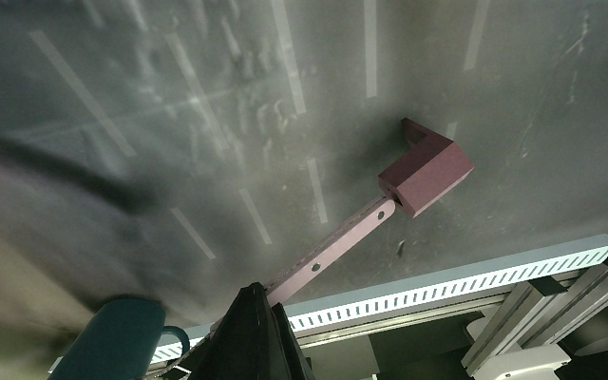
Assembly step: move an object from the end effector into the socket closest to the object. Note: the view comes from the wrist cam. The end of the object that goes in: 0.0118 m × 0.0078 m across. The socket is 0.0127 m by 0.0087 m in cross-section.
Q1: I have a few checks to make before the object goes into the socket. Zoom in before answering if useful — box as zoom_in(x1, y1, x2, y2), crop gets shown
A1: zoom_in(330, 140, 430, 240)
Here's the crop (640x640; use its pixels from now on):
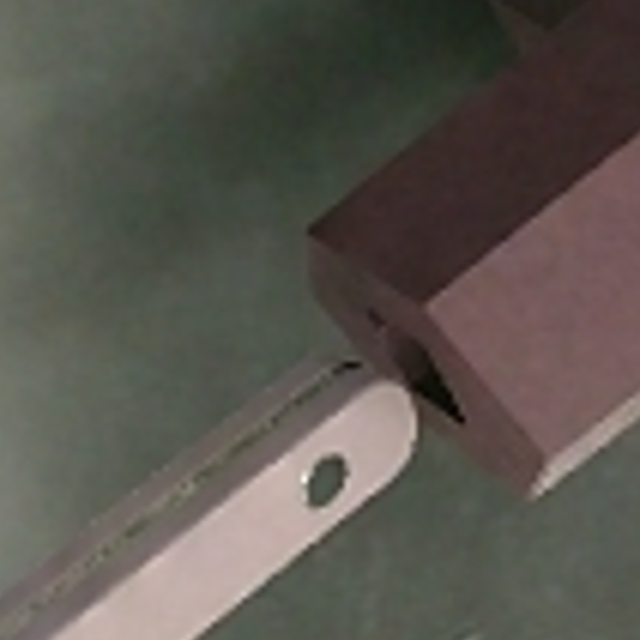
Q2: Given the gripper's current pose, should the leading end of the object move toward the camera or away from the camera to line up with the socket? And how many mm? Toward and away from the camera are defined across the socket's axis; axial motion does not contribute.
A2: Unclear from this view: probably between 5.0 mm toward and 5.0 mm away. A closer look or another angle would help.
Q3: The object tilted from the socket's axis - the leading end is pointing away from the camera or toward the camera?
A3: away
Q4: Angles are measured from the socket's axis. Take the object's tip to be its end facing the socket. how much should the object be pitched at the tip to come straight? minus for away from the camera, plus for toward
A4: +15°
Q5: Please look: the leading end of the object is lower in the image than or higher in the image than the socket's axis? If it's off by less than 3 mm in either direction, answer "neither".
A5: neither
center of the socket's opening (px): [416, 367]
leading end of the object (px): [384, 389]
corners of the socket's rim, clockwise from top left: [360, 302], [424, 345], [472, 432], [408, 386]
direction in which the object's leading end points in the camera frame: [0.80, -0.57, 0.17]
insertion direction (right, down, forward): [0.77, -0.64, -0.07]
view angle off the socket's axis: 77 degrees
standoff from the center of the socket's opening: 3.5 mm
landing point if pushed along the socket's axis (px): [415, 365]
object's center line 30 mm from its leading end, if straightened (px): [128, 593]
